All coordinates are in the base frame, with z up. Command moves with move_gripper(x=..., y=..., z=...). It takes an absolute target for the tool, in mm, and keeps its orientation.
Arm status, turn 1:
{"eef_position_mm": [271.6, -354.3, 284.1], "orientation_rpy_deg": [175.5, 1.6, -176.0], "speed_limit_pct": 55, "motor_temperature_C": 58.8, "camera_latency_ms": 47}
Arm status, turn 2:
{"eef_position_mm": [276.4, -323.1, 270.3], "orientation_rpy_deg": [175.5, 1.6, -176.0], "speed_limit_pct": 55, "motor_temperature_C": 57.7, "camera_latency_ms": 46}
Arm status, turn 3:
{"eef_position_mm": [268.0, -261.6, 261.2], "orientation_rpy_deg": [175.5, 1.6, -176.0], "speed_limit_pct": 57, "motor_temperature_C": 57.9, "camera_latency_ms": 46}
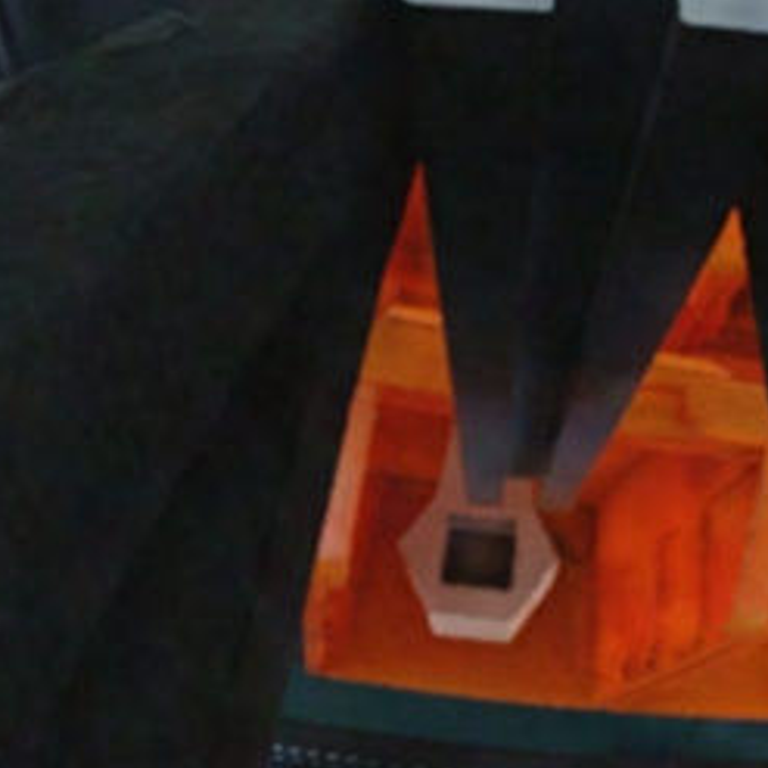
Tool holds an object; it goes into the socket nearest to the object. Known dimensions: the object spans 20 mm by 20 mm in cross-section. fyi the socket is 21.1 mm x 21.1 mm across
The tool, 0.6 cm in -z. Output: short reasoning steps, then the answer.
Now at [268.0, -261.6, 261.2]
Move by [0.0, 0.0, -6.0]
x: 268.0 + 0.0 = 268.0
y: -261.6 + 0.0 = -261.6
z: 261.2 - 6.0 = 255.2
So: move_gripper(x=268.0, y=-261.6, z=255.2)

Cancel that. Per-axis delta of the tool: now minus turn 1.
[-3.6, 92.7, -22.9]

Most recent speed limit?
57%
